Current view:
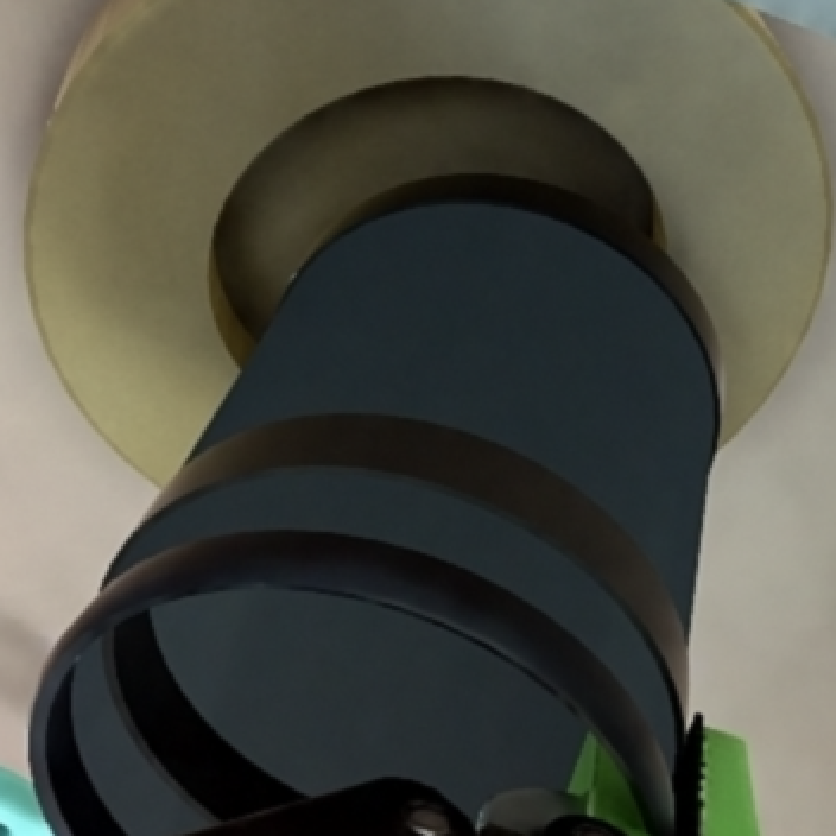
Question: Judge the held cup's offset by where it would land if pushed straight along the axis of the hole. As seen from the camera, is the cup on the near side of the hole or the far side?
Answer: far
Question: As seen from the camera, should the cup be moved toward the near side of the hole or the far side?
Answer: near
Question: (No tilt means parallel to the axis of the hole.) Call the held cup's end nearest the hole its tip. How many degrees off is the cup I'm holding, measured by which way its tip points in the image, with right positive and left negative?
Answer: 17°
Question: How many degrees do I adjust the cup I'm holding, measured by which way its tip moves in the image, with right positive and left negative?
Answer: -17°
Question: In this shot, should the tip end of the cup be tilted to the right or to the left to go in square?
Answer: It should be tilted to the left.
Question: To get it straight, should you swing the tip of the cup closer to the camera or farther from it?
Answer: closer
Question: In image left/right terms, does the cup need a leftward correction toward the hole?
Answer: Yes
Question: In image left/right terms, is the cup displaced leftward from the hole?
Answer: No
